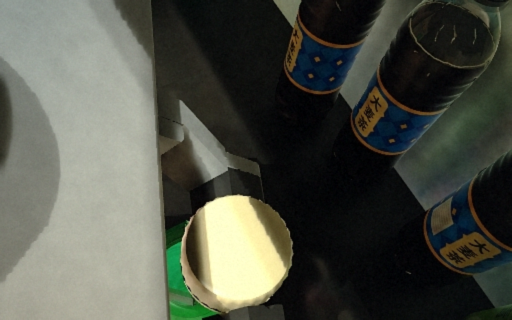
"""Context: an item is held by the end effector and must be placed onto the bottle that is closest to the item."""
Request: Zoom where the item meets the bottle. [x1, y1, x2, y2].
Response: [90, 50, 360, 320]
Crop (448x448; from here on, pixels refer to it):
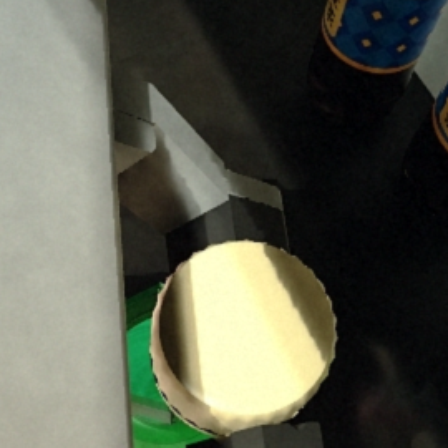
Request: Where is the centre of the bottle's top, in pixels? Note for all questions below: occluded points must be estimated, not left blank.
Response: (165, 344)
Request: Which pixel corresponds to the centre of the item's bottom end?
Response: (235, 351)
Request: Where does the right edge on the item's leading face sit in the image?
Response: (317, 354)
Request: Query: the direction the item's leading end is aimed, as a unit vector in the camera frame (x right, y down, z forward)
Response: [-0.16, 0.47, 0.87]
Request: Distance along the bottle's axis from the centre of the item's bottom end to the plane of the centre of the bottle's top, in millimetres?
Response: Hard to tell when looking along the axis: about 1 to 16 mm. A side view would help.
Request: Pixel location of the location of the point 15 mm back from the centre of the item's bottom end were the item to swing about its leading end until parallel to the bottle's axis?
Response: (242, 328)
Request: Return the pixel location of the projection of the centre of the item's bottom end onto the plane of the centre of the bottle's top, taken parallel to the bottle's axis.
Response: (231, 363)
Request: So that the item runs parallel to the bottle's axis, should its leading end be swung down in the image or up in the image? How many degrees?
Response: Up, 1°
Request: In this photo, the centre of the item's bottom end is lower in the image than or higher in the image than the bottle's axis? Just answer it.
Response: Lower
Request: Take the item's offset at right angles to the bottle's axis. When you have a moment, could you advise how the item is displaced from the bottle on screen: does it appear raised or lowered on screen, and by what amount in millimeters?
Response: Lowered, 3.2 mm
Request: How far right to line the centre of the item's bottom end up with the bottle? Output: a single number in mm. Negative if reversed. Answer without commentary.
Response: -13.1
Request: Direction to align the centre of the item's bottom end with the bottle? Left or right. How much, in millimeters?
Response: Left, 13.1 mm
